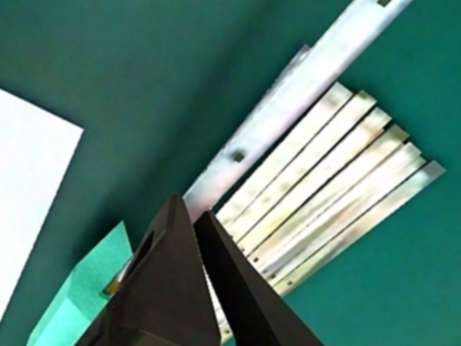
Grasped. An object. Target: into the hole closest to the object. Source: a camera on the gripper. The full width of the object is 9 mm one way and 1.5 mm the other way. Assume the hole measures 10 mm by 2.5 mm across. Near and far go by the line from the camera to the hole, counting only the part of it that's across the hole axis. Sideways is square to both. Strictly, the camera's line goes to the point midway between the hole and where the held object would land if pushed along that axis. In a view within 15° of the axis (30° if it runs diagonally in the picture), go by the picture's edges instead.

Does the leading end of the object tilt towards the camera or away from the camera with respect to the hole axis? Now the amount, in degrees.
Away, 18 deg
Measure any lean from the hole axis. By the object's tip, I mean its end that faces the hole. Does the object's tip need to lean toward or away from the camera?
It needs to lean toward the camera.
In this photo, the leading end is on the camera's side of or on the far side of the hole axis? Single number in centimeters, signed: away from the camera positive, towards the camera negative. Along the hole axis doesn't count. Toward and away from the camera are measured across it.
0.02
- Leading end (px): (111, 295)
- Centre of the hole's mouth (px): (109, 299)
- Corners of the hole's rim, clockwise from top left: (99, 292), (119, 302), (118, 306), (98, 296)
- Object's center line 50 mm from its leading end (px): (166, 235)
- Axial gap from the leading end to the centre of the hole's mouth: 0.22 cm
